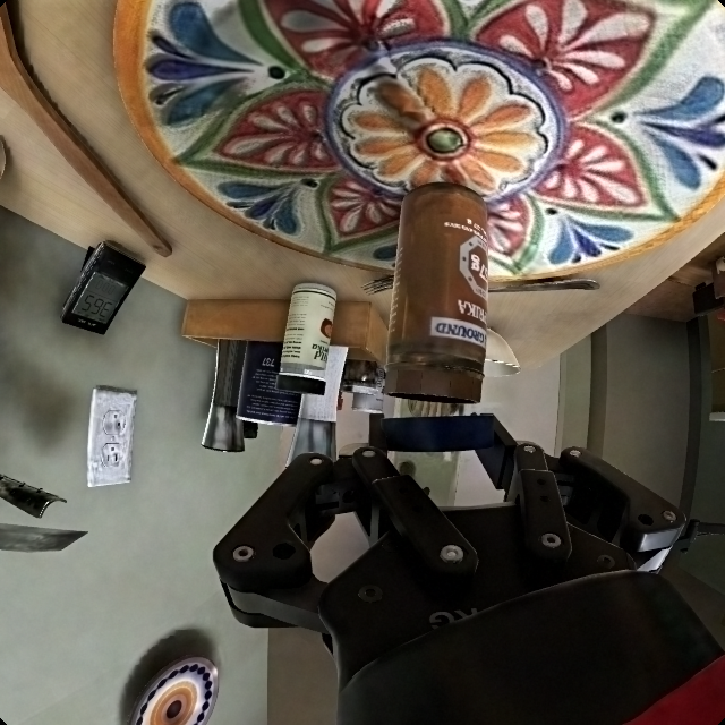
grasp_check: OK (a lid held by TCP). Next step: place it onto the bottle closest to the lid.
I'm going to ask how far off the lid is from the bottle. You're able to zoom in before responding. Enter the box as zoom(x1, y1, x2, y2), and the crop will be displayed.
zoom(330, 320, 520, 510)
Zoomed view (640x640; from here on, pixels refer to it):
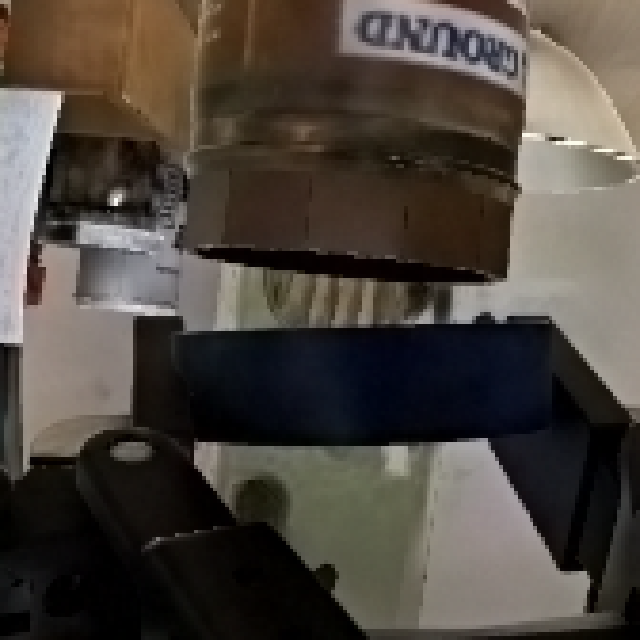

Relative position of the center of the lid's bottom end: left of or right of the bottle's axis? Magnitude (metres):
0.003 m right

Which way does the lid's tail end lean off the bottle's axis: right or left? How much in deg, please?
7° right

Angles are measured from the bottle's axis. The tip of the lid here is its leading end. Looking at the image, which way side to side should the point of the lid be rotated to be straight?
Right
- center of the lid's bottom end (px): (362, 330)
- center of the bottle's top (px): (342, 269)
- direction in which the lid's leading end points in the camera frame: [0.00, -0.98, 0.18]
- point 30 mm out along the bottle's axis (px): (317, 487)
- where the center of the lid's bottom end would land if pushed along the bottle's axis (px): (368, 270)
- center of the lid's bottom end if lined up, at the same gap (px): (336, 328)
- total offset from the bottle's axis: 0.005 m
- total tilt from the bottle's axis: 7°
